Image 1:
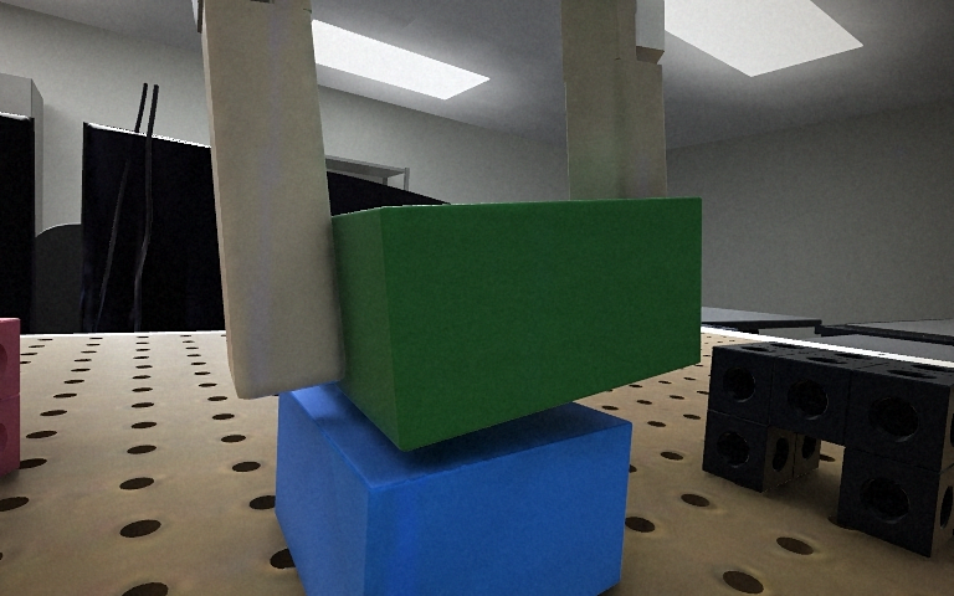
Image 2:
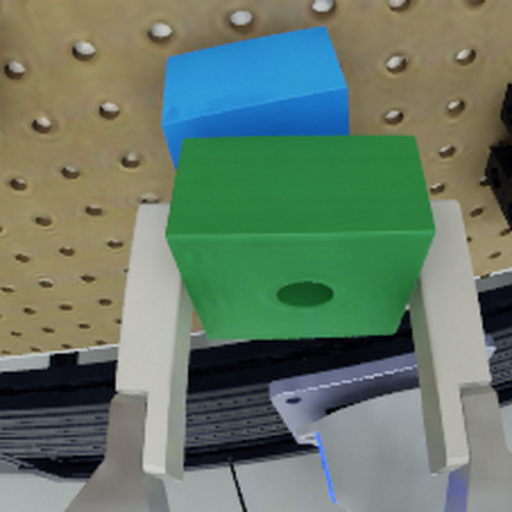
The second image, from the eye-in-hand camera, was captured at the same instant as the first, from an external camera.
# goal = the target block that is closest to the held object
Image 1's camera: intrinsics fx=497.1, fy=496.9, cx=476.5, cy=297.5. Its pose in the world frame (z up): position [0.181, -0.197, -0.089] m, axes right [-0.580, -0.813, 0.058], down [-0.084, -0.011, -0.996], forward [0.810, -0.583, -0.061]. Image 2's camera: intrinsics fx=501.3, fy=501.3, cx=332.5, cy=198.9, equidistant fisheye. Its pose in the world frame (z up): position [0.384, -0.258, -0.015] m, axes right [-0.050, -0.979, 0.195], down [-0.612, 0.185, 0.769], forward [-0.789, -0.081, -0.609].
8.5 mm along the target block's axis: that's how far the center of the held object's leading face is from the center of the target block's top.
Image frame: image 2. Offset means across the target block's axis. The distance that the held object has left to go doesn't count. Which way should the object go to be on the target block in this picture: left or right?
left
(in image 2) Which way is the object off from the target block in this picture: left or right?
right
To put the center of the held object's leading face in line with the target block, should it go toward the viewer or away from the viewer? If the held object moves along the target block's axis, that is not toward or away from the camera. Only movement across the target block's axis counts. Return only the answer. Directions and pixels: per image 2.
Toward
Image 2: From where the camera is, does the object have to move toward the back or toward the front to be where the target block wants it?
front
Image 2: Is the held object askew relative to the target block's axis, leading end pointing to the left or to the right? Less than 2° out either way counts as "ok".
Right
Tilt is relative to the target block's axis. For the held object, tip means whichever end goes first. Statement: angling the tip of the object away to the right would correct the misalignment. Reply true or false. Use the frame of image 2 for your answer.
false
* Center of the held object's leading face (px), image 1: [486, 360]
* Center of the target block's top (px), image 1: [435, 400]
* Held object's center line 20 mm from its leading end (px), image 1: [481, 265]
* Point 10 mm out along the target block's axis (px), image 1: [438, 352]
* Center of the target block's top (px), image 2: [263, 182]
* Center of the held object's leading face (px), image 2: [299, 205]
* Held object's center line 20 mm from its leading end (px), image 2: [300, 262]
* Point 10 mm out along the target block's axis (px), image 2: [267, 207]
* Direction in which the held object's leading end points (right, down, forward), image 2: [-0.05, -0.79, 0.61]
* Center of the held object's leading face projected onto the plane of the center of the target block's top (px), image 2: [295, 184]
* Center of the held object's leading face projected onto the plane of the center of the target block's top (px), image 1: [484, 400]
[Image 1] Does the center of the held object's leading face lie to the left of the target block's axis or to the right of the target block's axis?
Right
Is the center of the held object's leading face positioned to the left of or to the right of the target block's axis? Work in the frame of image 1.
Right
